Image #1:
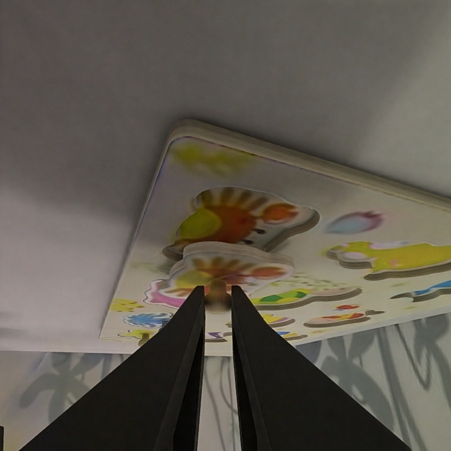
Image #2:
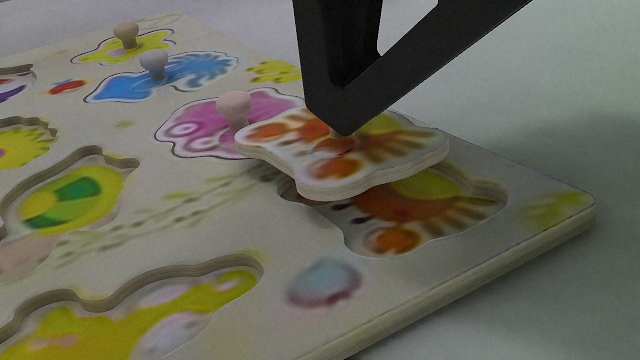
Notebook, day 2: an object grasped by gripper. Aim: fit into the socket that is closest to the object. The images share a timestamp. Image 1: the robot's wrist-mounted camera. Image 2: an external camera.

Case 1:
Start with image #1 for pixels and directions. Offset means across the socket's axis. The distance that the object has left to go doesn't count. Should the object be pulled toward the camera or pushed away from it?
pulled
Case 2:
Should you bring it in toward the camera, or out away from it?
In toward the camera
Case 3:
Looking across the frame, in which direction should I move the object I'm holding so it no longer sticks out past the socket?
To the right.
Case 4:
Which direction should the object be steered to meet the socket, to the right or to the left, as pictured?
It should be steered to the right.
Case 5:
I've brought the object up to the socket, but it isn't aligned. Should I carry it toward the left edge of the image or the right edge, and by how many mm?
The right edge, 5 mm
